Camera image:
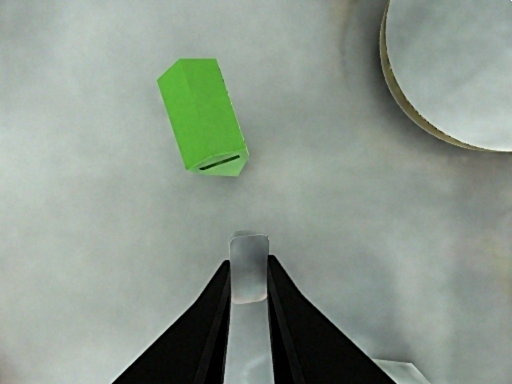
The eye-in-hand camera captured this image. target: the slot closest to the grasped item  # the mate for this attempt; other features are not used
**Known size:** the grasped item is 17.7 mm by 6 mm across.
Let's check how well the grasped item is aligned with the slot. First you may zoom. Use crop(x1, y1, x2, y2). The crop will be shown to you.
crop(160, 124, 420, 384)
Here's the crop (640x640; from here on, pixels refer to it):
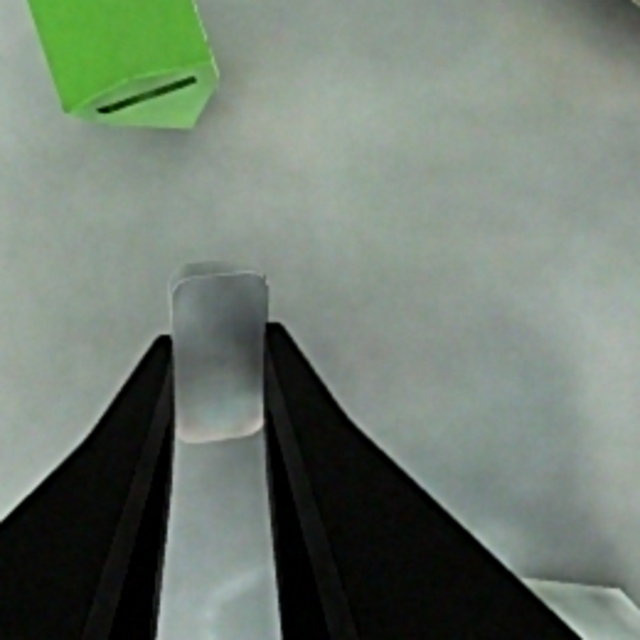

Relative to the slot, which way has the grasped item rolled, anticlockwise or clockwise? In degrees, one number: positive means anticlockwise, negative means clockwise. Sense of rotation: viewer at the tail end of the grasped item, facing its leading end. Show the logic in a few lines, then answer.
Across its leading end, its midline runs from (173, 270) to (261, 262)
Matched to the slot, that would run from (173, 266) to (262, 266)
So it's rolled about 10° clockwise
=> -10

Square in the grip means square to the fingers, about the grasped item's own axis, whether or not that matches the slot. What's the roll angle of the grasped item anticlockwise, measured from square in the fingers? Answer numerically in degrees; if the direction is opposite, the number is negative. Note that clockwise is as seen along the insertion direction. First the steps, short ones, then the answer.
Across its leading end, its midline runs from (173, 270) to (261, 262)
Square in the fingers, that would run from (173, 266) to (262, 266)
So it's rolled about 10° clockwise
=> -10

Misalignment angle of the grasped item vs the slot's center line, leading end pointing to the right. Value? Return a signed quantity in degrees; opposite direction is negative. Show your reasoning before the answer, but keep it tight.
Leading end at (218, 266)
30 mm back along its center line: (218, 404)
If it were straight, that would be at (272, 430)
The difference has a component of 45.0 px to the left
At about 5.47 px/mm, that's 45.0 / 5.47 = 8.2 mm
Its tail end leans asin(8.2 / 30) = 16° that way, so its leading end points to the right
=> 16

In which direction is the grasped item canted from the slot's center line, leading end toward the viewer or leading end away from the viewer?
Toward

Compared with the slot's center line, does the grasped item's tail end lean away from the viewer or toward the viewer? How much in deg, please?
Away, 24°

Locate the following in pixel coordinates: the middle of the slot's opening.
(147, 95)

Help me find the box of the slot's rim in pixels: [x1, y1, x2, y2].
[94, 75, 197, 114]

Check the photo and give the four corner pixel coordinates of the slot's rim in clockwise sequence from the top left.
(94, 109), (193, 75), (197, 82), (105, 114)

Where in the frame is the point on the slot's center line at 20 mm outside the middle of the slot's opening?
(183, 201)

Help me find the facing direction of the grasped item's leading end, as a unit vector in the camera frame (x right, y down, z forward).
[0.01, -0.95, -0.32]

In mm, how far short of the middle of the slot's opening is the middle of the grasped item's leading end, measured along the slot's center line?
33.0 mm

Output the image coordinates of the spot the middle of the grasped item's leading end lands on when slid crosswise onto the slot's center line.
(206, 270)

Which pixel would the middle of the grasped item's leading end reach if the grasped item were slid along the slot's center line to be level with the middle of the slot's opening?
(159, 91)
